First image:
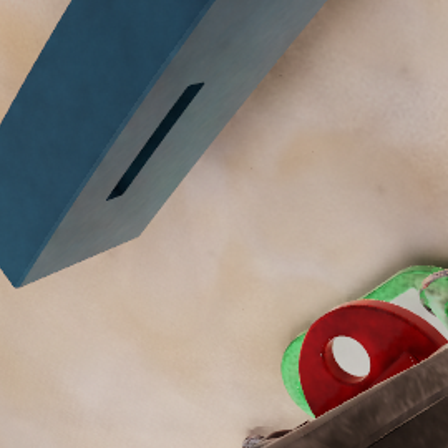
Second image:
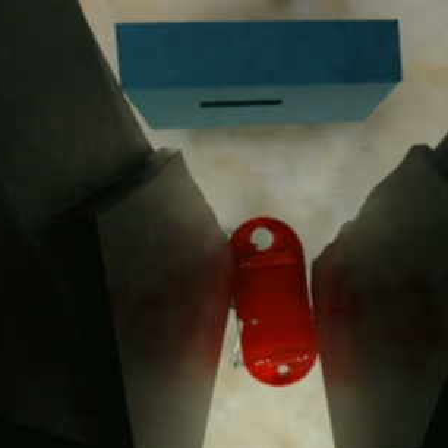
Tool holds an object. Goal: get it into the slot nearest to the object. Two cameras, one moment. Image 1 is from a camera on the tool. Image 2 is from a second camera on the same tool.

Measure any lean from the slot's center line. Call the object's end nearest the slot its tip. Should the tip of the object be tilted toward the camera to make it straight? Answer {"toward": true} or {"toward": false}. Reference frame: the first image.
{"toward": true}

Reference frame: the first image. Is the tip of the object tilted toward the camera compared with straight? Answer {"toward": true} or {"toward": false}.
{"toward": false}

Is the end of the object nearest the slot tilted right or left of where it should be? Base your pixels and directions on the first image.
left

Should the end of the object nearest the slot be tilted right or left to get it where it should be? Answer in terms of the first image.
right

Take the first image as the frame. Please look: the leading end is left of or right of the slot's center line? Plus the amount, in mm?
Right, 1.2 mm

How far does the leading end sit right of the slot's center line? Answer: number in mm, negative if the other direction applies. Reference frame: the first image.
1.2

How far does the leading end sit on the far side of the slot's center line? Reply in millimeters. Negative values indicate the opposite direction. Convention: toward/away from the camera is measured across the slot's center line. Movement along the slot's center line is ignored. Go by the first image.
-2.4

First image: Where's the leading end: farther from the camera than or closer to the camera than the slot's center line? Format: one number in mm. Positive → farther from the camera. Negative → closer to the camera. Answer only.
-2.4
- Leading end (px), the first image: (315, 321)
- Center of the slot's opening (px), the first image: (152, 143)
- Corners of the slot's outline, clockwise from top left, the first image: (188, 85), (206, 81), (122, 195), (104, 201)
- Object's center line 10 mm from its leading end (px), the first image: (371, 376)
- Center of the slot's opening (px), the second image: (241, 103)
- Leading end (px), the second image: (258, 217)
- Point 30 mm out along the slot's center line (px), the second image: (249, 208)
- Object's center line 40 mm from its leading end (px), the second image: (280, 354)
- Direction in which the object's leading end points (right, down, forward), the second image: [-0.16, -0.99, -0.02]
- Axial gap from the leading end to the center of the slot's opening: 32.8 mm
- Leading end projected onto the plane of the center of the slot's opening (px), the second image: (249, 101)
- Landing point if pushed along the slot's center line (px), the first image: (155, 133)

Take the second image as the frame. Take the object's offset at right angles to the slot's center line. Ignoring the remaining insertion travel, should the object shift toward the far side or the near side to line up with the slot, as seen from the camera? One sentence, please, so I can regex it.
It should shift toward the far side.

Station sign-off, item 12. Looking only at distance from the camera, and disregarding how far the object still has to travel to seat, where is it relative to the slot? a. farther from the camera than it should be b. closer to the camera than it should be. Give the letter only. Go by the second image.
b
